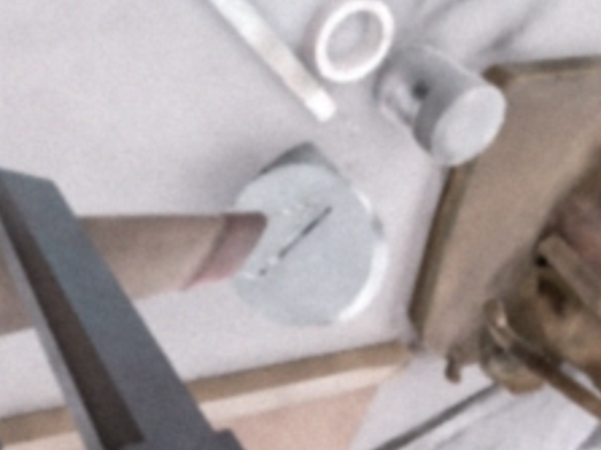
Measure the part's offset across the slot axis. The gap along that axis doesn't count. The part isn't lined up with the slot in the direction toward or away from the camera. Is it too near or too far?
Too near
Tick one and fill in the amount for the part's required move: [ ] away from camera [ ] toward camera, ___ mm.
Away from camera, 3.4 mm
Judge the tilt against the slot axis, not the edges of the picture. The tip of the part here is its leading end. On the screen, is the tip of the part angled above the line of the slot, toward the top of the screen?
Yes
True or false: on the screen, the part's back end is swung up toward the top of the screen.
False
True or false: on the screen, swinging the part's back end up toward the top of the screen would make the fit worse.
False
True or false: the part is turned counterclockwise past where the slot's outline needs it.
True
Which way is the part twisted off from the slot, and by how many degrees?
Counterclockwise, 8°
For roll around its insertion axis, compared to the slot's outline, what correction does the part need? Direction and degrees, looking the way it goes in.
Clockwise 8°
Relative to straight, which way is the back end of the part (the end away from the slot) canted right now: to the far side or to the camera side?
Far side
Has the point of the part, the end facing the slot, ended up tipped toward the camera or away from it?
Toward the camera
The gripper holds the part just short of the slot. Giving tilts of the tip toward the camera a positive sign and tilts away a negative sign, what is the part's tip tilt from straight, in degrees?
+2°
